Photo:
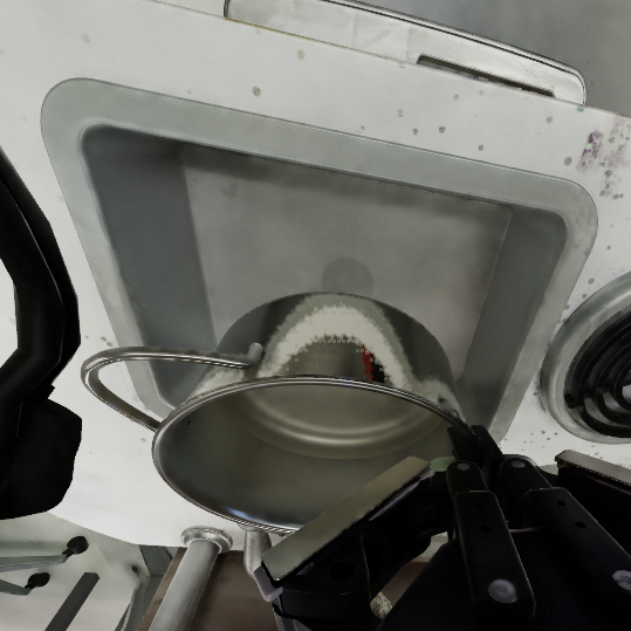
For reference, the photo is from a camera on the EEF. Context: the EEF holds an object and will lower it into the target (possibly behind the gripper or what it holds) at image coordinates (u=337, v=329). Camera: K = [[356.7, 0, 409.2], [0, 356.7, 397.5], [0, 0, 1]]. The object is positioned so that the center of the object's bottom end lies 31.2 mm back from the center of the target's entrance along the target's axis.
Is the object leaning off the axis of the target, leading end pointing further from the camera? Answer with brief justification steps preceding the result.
Leading end at x=340, y=377
50 mm back along its center line: x=332, y=459
If it were straight, that would be at x=325, y=444
The difference has a component of 14.8 px further from the camera
At about 1.58 px/mm, that's 14.8 / 1.58 = 9.4 mm
Its back end leans asin(9.4 / 50) = 11° that way, so its leading end points nearer to the camera
=> No
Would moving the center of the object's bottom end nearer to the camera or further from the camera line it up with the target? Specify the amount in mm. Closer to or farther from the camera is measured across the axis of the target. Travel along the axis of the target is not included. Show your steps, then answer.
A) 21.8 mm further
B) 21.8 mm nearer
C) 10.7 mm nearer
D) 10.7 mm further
Leading end at x=340, y=377, target at x=337, y=329
Gap along the axis ≈ 31.2 mm
Pushed straight in, it lands at x=346, y=348
Its miss has a component of 15.7 px further from the camera
Scale that way ≈ 1.47 px/mm
Offset = 15.7 / 1.47 = 10.7 mm
=> C
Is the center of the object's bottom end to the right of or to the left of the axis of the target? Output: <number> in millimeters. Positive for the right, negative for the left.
7.7
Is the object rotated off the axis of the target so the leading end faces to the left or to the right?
Left
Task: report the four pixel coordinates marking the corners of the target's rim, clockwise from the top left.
x=67, y=115, x=579, y=216, x=483, y=444, x=163, y=411
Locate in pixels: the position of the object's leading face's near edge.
x=363, y=298
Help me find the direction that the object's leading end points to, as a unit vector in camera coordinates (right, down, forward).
[-0.05, -0.76, 0.64]
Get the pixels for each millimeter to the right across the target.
1.8
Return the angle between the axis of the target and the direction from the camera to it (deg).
29
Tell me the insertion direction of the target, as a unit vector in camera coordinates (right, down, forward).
[-0.03, -0.62, 0.79]
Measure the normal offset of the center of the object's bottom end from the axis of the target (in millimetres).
13.2
